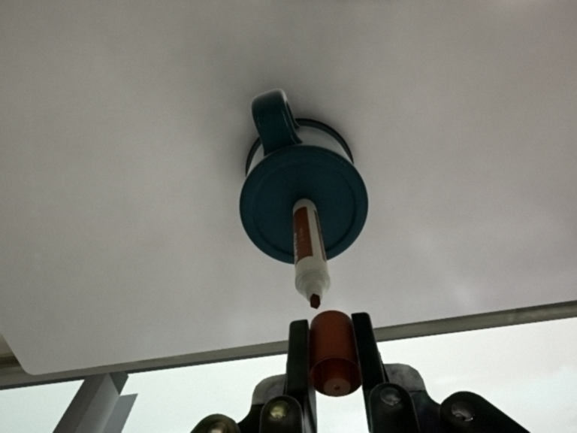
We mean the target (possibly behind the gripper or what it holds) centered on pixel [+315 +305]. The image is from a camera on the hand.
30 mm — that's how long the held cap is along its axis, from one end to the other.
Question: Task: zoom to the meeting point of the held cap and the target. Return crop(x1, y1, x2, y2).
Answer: crop(290, 290, 400, 400)
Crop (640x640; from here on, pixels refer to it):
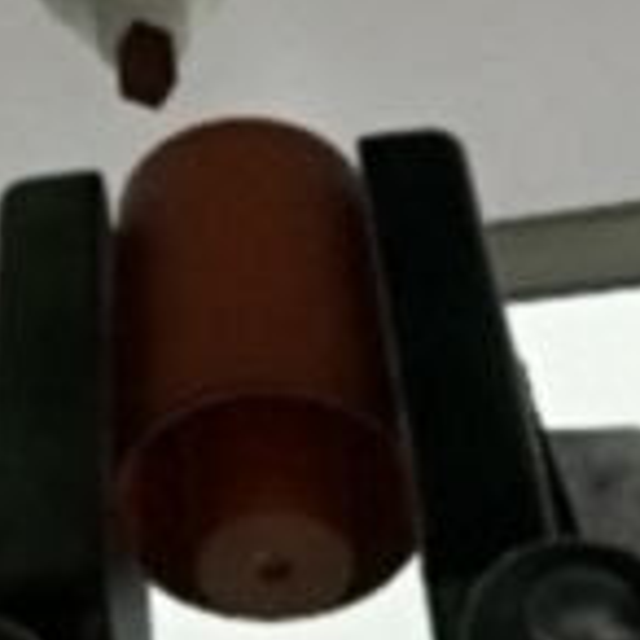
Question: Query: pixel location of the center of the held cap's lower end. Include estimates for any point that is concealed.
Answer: (244, 219)
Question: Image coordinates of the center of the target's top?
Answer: (149, 89)
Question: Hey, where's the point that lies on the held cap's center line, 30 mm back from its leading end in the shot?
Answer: (272, 564)
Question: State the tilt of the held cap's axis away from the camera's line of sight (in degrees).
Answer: 40°
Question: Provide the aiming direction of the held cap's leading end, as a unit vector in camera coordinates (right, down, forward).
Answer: [0.05, -0.40, 0.92]
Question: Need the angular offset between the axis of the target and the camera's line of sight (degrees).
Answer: 38°
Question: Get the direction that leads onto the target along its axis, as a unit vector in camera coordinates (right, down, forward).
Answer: [-0.01, -0.41, 0.91]
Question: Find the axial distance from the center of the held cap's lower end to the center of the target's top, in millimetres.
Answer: 16 mm
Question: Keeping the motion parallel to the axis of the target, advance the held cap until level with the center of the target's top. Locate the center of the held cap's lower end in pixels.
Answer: (221, 79)
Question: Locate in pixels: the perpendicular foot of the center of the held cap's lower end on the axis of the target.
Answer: (165, 229)
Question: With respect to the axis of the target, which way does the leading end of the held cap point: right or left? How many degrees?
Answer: right, 3°
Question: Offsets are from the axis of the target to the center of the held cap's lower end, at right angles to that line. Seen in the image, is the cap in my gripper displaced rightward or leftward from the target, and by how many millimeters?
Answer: Rightward, 6 mm
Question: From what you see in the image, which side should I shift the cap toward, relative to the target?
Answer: The left
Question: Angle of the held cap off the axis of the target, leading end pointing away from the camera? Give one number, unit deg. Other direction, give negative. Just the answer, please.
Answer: 1
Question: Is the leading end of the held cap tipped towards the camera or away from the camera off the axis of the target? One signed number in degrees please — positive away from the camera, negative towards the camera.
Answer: 1
